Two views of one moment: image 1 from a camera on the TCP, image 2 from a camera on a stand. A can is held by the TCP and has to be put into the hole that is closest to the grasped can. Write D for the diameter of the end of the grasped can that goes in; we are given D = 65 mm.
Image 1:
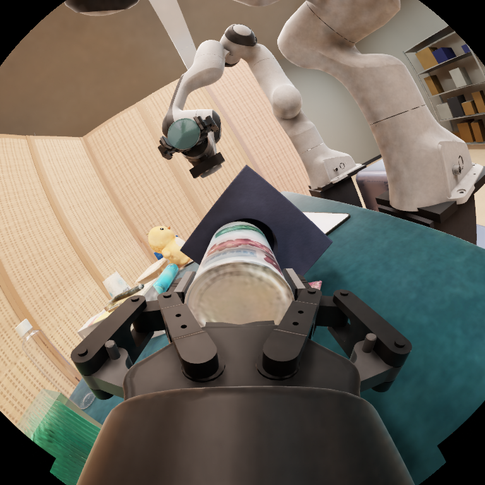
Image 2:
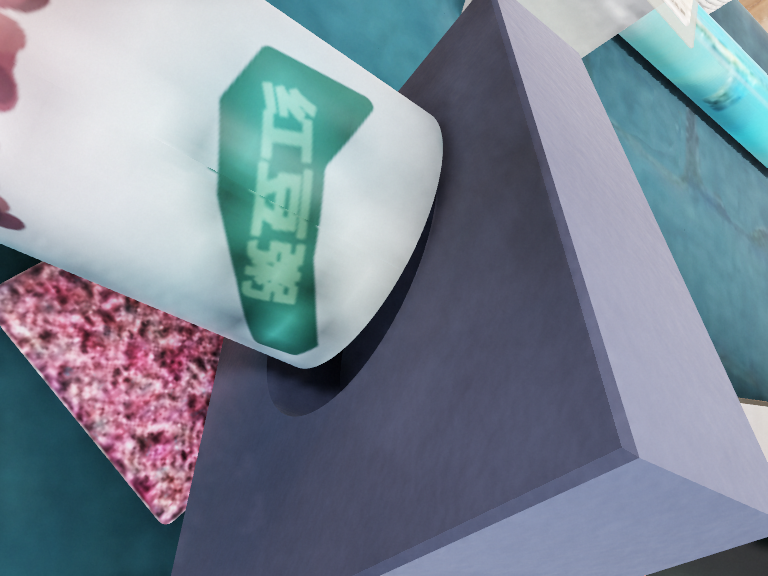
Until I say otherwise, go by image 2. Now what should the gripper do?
Shift the can 8.2 mm toward the bottom of the picture. Then guide it straight in.
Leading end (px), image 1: (239, 250)
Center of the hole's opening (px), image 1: (246, 249)
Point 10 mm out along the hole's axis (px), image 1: (247, 252)
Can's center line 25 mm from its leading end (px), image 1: (239, 258)
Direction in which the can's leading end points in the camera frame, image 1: [-0.02, -0.28, 0.96]
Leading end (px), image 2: (352, 236)
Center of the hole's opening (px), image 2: (340, 270)
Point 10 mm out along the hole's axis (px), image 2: (303, 251)
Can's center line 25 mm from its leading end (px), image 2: (255, 184)
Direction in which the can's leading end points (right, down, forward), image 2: [0.81, 0.41, 0.42]
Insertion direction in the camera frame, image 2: [0.81, 0.40, 0.44]
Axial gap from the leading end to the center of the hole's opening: 0.9 mm
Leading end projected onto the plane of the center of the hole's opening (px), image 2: (355, 238)
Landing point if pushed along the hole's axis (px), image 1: (239, 250)
